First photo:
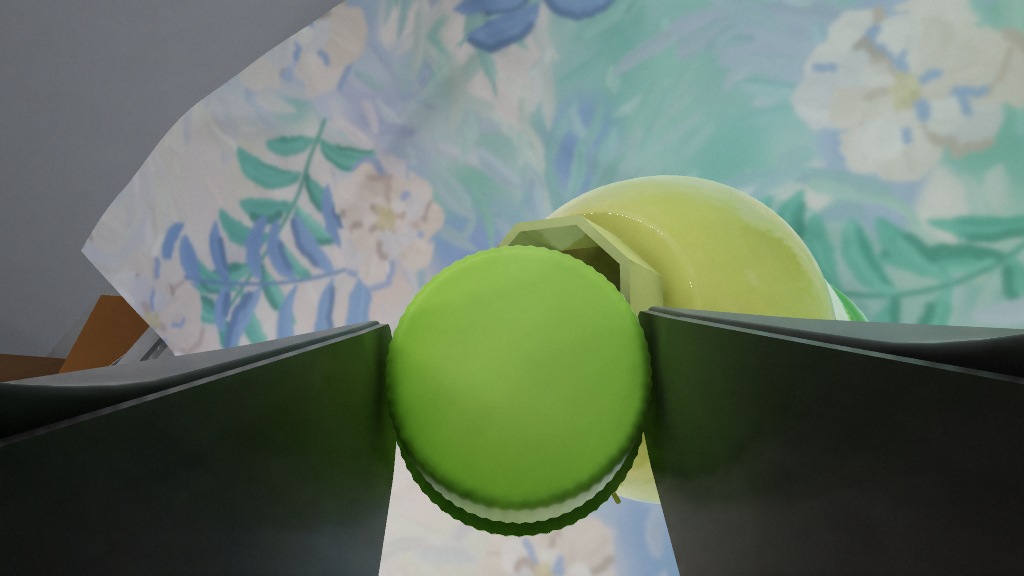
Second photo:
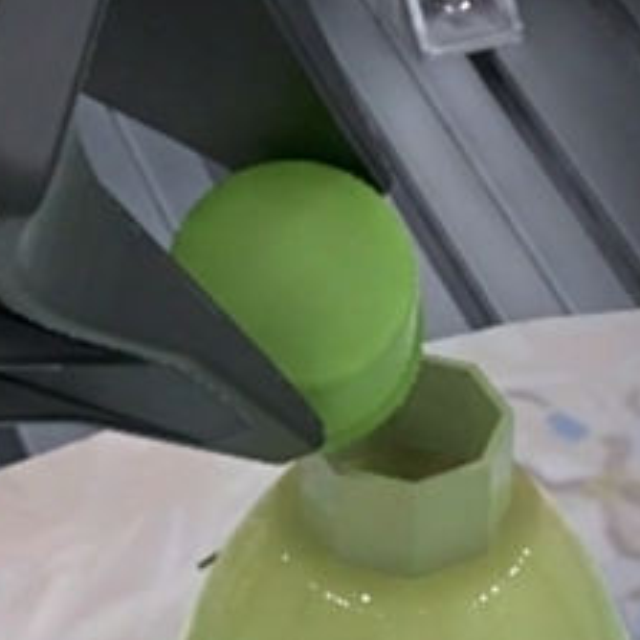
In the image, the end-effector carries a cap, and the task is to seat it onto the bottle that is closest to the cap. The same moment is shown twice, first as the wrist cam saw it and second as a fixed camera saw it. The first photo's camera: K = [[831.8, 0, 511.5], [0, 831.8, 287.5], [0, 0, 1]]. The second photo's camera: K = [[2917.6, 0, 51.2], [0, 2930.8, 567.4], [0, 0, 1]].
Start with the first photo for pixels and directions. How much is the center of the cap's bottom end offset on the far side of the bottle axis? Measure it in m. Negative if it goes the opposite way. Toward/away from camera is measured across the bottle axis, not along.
-0.0035
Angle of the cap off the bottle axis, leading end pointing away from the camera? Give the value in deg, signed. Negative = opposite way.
24
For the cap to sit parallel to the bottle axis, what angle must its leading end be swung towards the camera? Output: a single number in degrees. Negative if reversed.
24
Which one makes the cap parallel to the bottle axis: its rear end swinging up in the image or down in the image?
Down
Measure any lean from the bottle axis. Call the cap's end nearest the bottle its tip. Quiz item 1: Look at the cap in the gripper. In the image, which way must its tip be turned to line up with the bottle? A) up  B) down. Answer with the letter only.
A
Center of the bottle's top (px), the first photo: (548, 302)
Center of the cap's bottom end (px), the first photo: (519, 405)
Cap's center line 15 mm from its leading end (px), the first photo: (519, 378)
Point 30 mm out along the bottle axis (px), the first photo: (437, 267)
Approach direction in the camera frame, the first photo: [0.46, 0.15, 0.88]
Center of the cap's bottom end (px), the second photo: (290, 332)
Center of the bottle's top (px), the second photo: (406, 418)
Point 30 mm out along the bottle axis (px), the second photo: (408, 228)
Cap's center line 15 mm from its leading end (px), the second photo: (289, 286)
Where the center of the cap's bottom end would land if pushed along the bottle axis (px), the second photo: (291, 395)
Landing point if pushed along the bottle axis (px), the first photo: (552, 406)
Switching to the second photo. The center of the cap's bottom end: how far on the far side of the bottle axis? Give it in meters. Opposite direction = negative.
0.0045
